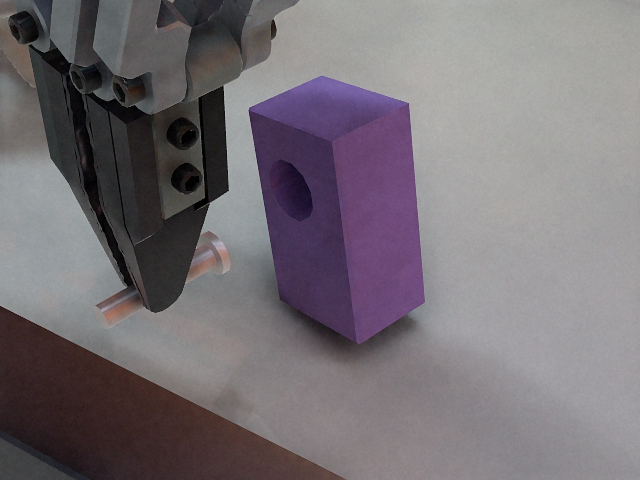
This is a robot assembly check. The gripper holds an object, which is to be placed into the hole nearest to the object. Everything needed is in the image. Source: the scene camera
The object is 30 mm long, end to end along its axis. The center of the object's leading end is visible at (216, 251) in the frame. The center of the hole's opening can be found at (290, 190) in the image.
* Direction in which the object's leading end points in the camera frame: [0.75, -0.45, 0.49]
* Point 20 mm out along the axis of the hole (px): (223, 225)
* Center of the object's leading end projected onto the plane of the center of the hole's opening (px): (308, 203)
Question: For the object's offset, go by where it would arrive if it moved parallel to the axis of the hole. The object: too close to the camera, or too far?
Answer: Too close
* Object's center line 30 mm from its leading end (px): (100, 317)
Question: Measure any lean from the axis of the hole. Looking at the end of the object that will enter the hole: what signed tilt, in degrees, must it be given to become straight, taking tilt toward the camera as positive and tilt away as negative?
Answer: -2.1°
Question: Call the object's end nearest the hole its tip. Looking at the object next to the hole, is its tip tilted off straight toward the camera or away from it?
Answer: Its tip is tilted off toward the camera.
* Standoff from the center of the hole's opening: 27 mm
